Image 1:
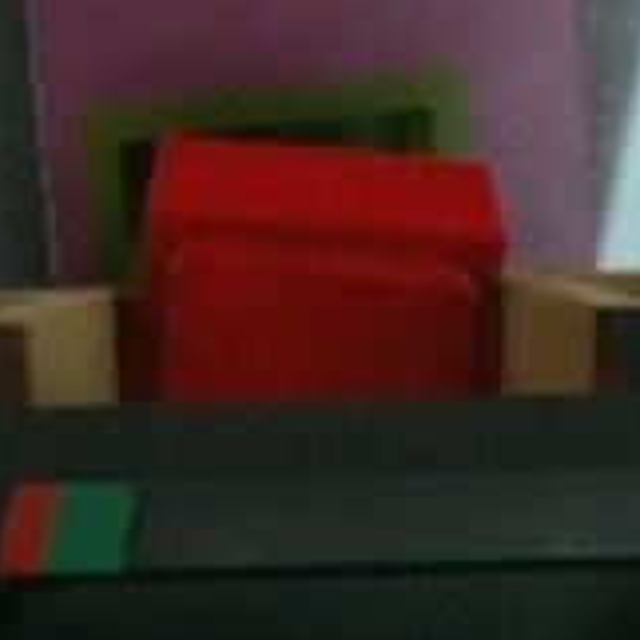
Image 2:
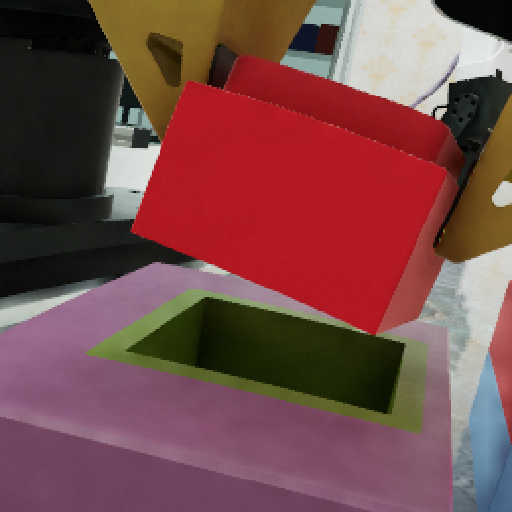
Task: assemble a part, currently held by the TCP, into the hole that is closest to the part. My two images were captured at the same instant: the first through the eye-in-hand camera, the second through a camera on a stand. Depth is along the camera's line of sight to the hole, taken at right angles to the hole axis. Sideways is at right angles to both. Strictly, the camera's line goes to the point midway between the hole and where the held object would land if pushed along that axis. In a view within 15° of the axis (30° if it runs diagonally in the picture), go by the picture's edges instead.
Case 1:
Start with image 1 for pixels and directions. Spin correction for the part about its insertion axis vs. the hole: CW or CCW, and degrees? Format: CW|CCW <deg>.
CCW 9

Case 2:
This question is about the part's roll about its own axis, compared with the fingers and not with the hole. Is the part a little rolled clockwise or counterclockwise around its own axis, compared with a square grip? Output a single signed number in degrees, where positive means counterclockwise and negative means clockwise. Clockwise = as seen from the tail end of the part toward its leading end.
-6

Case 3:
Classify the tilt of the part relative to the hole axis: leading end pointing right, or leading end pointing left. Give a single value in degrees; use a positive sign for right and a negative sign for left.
+11

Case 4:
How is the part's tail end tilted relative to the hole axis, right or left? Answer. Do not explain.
Left

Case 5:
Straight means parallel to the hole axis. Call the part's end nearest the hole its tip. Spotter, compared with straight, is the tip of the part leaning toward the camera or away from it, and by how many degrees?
Toward the camera, 2°

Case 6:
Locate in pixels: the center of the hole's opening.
(289, 277)

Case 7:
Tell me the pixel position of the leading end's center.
(310, 300)

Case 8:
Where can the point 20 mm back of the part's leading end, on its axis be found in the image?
(311, 393)

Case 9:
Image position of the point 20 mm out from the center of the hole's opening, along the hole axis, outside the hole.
(321, 339)

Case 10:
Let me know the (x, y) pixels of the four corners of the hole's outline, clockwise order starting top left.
(116, 141), (432, 105), (453, 405), (145, 449)

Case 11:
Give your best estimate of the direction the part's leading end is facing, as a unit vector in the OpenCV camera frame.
[-0.05, -0.24, 0.97]

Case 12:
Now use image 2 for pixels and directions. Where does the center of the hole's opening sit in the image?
(282, 344)

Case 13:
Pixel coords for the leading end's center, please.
(290, 277)

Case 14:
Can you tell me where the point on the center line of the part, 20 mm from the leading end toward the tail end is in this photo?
(349, 135)

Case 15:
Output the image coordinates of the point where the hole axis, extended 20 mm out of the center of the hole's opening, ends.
(312, 198)

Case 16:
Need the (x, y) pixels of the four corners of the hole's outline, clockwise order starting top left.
(123, 351), (205, 296), (405, 343), (391, 415)

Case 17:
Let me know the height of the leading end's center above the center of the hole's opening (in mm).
9.3 mm

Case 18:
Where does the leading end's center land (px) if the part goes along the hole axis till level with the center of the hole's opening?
(277, 343)

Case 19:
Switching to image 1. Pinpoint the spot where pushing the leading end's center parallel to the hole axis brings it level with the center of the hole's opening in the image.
(296, 273)
